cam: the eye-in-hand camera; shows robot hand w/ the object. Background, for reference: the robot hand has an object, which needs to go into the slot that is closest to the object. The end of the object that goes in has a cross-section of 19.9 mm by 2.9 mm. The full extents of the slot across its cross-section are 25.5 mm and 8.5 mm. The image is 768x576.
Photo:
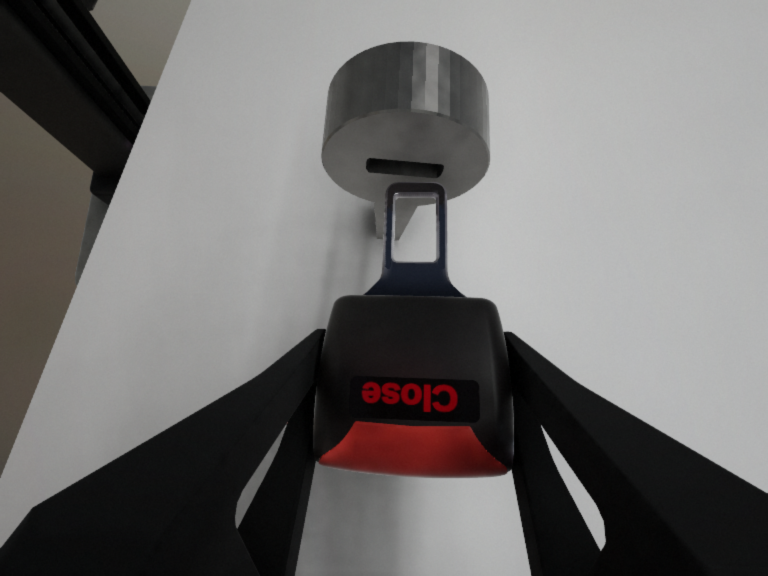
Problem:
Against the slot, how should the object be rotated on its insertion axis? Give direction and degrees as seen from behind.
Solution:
Clockwise 8°
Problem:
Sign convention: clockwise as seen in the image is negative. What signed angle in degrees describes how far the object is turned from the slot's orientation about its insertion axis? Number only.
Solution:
8
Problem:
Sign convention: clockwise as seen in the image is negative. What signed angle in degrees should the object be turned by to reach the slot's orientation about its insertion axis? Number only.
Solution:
-8
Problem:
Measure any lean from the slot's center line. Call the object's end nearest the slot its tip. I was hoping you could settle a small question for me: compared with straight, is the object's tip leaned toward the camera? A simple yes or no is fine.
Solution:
No
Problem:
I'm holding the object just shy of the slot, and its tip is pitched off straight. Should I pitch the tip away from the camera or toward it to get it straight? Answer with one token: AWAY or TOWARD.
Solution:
TOWARD
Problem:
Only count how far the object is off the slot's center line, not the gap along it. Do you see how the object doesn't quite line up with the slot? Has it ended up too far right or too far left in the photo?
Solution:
It's ended up too far right.
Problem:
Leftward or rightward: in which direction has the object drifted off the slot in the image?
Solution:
Rightward
